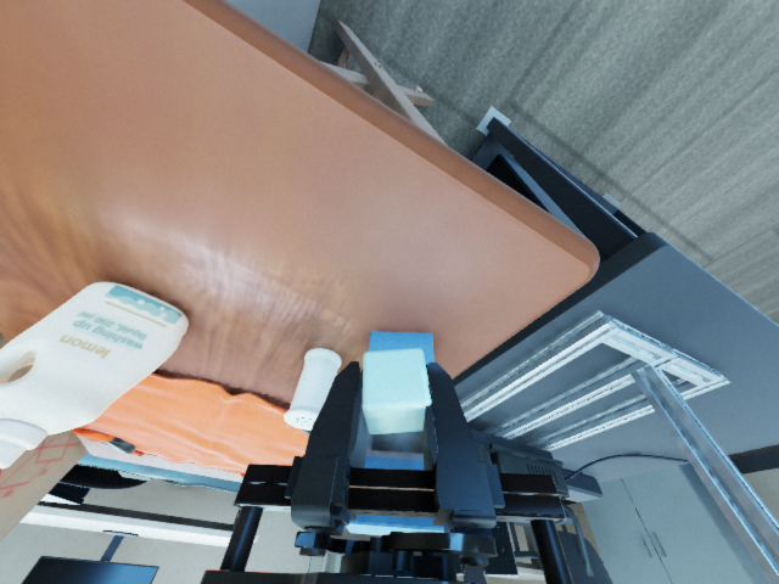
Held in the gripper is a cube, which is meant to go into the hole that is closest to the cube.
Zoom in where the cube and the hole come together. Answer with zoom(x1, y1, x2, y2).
zoom(300, 360, 480, 540)
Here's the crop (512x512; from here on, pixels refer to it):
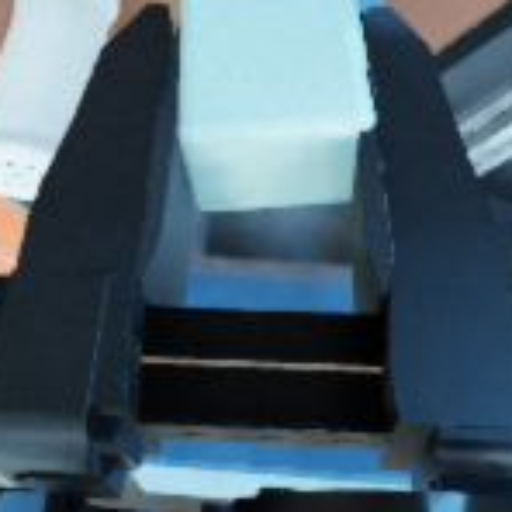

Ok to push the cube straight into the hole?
No. Twist the cube 7° clockwise, as seen from its back end. Shift the cube 5 mm away from the viewer. Then slide it straight in.

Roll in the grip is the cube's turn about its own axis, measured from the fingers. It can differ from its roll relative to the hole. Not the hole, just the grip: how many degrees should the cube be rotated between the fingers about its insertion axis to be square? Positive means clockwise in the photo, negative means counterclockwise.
5°

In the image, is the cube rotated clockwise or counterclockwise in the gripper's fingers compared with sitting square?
counterclockwise
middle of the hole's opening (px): (281, 175)
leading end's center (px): (276, 125)
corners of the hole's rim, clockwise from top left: (212, 98), (356, 105), (361, 266), (194, 255)
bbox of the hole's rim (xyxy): [194, 98, 361, 266]
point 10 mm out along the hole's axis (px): (280, 152)
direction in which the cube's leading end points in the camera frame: [0.04, 0.73, 0.68]
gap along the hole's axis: 30 mm
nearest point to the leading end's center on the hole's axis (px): (279, 97)
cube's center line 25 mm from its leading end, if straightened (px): (273, 38)
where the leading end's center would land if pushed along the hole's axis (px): (278, 201)
